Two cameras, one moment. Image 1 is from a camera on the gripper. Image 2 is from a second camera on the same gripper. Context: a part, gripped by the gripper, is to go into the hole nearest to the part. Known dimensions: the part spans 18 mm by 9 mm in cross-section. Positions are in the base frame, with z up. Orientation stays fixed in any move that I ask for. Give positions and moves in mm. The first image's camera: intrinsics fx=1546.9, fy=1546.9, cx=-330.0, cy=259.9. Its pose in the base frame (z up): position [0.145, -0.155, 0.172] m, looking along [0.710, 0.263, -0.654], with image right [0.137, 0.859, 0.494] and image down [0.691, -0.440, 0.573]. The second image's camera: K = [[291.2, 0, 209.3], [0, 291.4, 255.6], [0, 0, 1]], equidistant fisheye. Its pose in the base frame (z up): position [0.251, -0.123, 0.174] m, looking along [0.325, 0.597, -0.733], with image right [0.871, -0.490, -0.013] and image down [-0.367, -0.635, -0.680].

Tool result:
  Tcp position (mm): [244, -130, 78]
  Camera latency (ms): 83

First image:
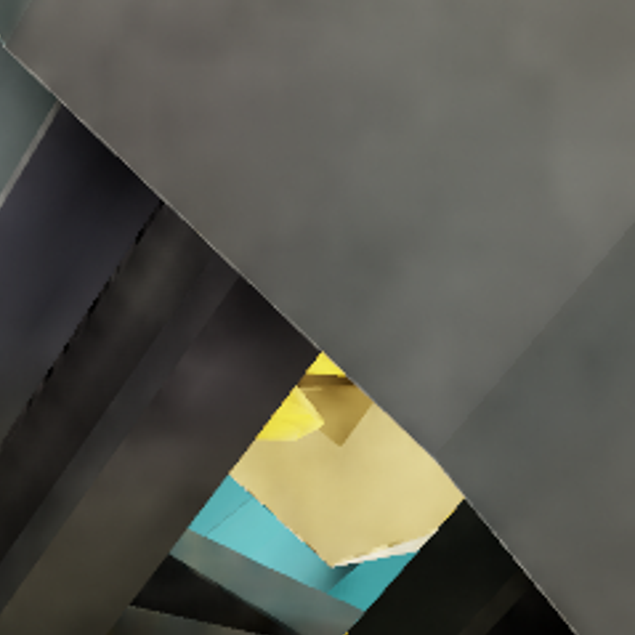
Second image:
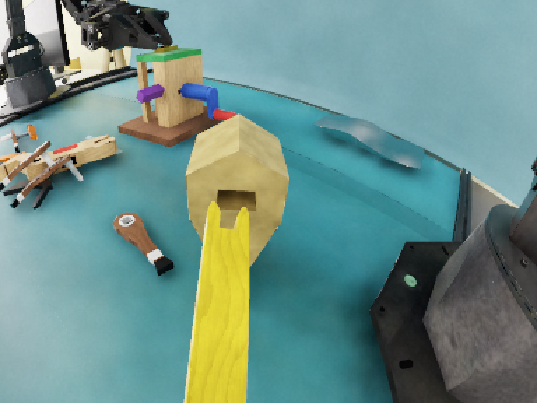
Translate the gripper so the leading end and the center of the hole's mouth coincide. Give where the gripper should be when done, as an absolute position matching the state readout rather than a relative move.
[257, -118, 70]
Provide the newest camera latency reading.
83 ms
